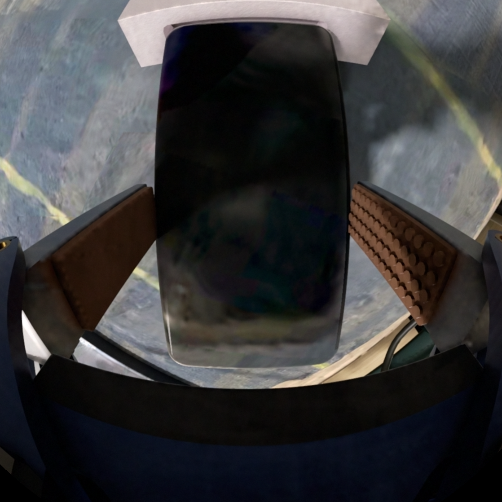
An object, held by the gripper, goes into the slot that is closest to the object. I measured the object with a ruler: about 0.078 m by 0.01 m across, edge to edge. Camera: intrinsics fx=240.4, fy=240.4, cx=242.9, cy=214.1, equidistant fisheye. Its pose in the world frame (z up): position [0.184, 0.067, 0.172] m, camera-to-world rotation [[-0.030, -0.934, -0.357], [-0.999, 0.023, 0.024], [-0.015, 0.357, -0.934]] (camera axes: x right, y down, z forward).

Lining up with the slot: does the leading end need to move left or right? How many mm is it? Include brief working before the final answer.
Leading end at (249, 24), slot at (245, 27)
Gap along the axis ≈ 1.8 mm
Pushed straight in, it lands at (249, 22)
Its miss has a component of 4.0 px right
Scale that way ≈ 2.1 px/mm
Offset = 4.0 / 2.1 = 1.9 mm
Answer: 1.9 mm left
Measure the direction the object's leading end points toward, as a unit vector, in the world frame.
[0.95, -0.01, -0.31]
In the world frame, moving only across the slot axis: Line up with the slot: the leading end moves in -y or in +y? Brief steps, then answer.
Move right ≈ -1.9 mm, along [0.01, -1.00, 0.02]
Move away from the camera ≈ 2.6 mm, along [-0.54, -0.03, -0.84]
y: -1.9 × -1.0 + 2.6 × -0.03 = 1.8 mm
Answer: +y
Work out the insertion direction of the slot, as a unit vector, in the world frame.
[0.84, 0.00, -0.54]
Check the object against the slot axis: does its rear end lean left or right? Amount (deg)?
1 degree left
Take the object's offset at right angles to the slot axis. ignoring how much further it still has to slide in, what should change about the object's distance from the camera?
make it farther
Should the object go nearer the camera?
No
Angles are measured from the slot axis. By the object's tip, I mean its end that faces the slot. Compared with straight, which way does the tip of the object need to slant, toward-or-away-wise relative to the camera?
Away from the camera
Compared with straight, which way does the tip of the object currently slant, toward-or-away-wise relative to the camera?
Toward the camera
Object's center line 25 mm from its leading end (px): (250, 65)
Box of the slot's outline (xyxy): [163, 16, 327, 42]
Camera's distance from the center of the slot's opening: 12.8 cm
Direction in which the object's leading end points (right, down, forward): [-0.01, -1.00, -0.05]
